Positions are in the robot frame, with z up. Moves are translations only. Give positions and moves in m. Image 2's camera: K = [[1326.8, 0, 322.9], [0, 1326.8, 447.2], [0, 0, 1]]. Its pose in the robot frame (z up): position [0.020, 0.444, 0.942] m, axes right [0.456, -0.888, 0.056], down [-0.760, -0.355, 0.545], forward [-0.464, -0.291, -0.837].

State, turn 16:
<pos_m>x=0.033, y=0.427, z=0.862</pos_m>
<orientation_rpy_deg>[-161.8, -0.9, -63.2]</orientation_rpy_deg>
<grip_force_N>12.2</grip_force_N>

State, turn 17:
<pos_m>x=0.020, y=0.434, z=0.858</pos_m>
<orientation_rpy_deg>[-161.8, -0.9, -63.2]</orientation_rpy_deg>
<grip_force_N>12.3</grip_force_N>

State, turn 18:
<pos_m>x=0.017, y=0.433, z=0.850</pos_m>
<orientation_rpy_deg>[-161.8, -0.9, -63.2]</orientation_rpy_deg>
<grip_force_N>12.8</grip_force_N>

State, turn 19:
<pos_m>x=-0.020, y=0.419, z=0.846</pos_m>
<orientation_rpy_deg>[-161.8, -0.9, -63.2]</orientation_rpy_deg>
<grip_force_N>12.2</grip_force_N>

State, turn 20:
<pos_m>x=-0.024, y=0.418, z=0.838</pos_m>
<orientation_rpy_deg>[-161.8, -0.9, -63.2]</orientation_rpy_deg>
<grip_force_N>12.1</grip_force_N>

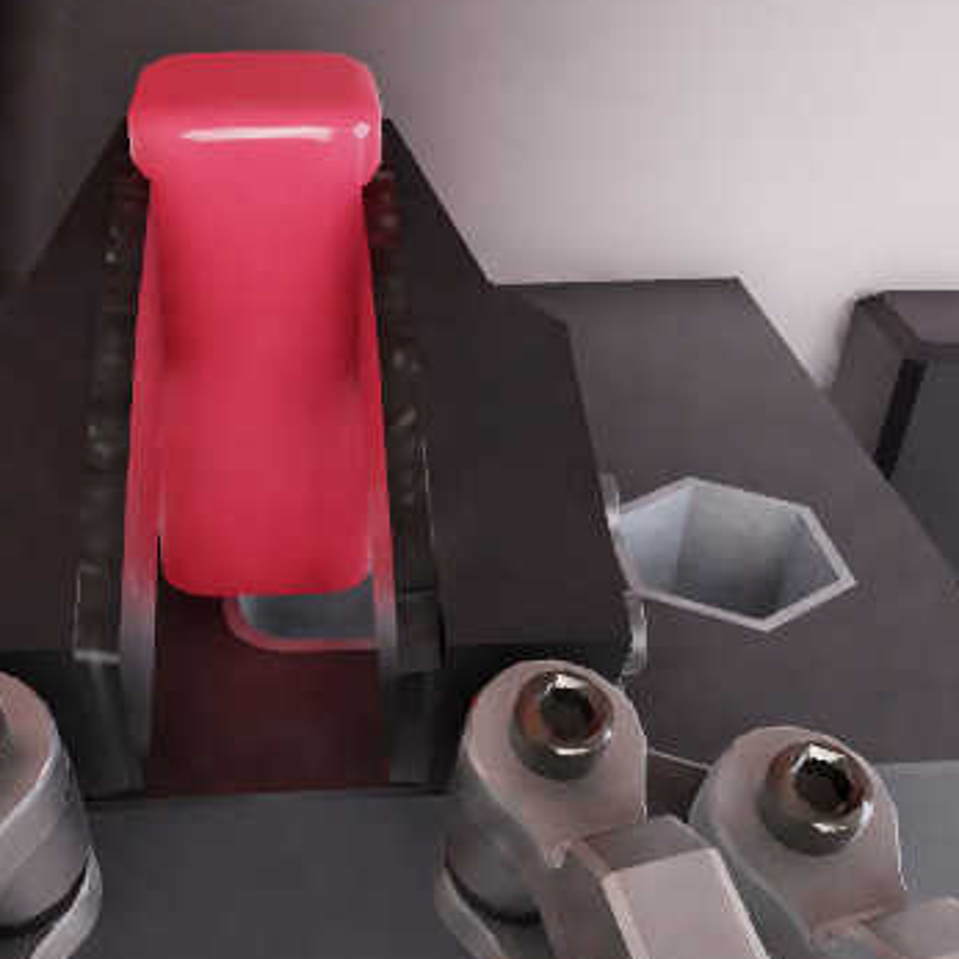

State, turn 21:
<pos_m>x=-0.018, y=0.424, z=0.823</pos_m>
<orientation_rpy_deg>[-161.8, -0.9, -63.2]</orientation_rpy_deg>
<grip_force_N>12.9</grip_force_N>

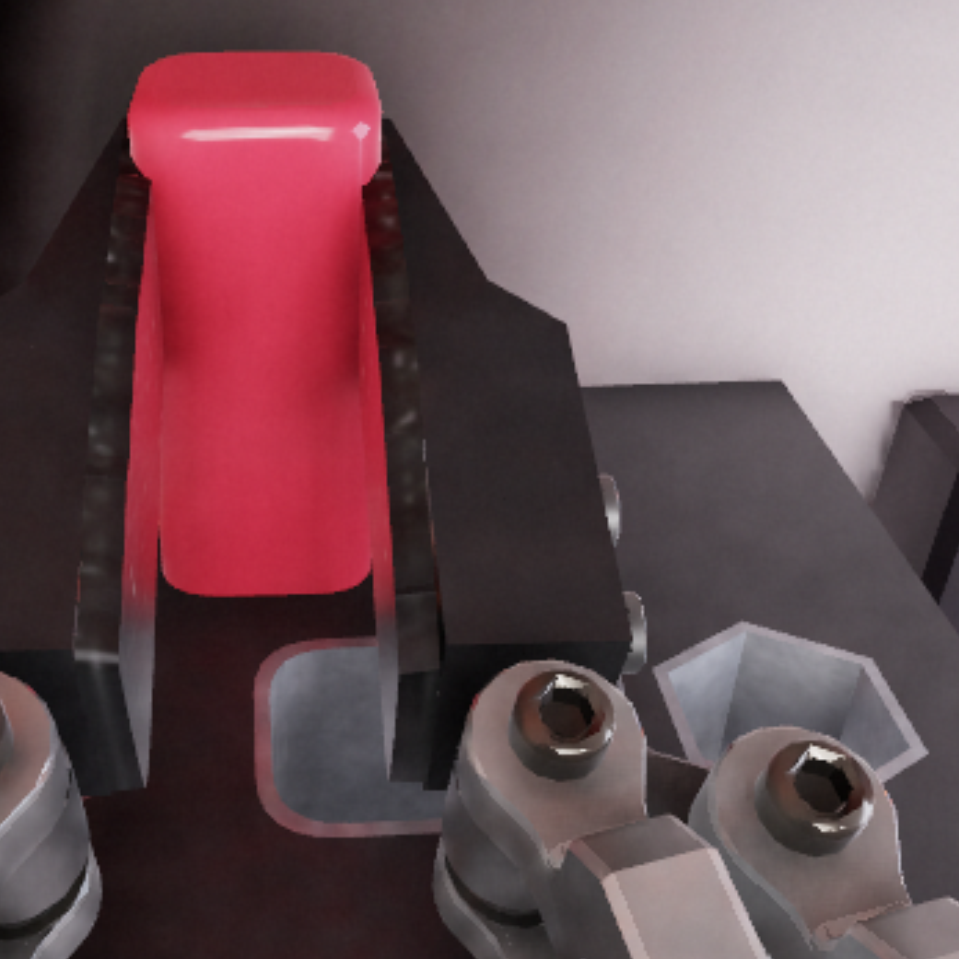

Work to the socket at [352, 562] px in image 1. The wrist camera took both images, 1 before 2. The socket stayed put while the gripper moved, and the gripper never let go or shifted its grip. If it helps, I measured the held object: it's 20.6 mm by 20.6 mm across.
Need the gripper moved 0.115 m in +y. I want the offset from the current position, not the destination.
x=0.000, y=0.115, z=0.000
